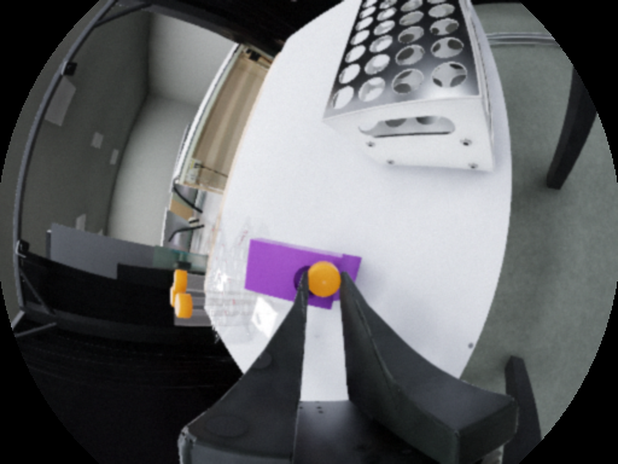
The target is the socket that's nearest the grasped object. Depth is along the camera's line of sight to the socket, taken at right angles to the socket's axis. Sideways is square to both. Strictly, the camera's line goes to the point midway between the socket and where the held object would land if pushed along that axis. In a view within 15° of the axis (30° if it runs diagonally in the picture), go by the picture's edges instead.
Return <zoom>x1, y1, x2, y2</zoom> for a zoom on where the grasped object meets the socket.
<zoom>260, 220, 390, 350</zoom>
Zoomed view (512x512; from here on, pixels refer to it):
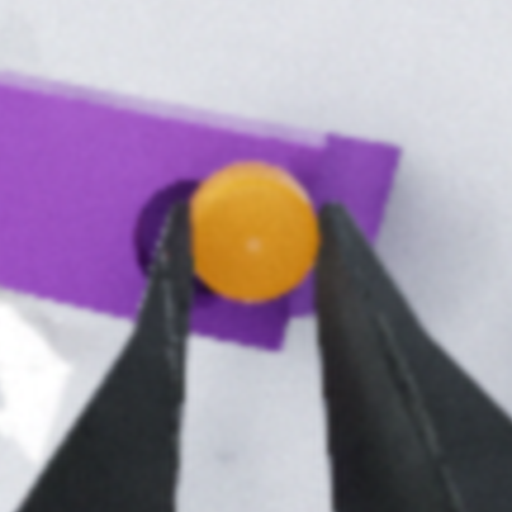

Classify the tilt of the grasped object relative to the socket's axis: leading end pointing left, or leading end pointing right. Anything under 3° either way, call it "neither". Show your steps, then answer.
Leading end at [250, 222]
10 mm back along its center line: [253, 242]
If it were straight, that would be at [243, 237]
The difference has a component of 10.8 px right
At about 6.36 px/mm, that's 10.8 / 6.36 = 1.7 mm
Its tail end leans asin(1.7 / 10) = 10° that way, so its leading end points left
=> Left

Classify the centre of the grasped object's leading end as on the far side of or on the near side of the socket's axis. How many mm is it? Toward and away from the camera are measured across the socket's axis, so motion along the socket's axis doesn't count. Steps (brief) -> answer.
Leading end at [250, 222], socket at [199, 244]
Gap along the axis ≈ 4.1 mm
Pushed straight in, it lands at [252, 216]
Its miss has a component of 48.2 px to the near side
Scale that way ≈ 5.49 px/mm
Offset = 48.2 / 5.49 = 8.8 mm
=> 8.8 mm to the near side

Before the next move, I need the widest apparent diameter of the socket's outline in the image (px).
135

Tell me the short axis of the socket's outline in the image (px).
127

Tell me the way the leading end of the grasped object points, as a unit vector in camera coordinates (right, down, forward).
[0.01, -0.12, 0.99]

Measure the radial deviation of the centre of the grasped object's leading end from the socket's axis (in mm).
10.7
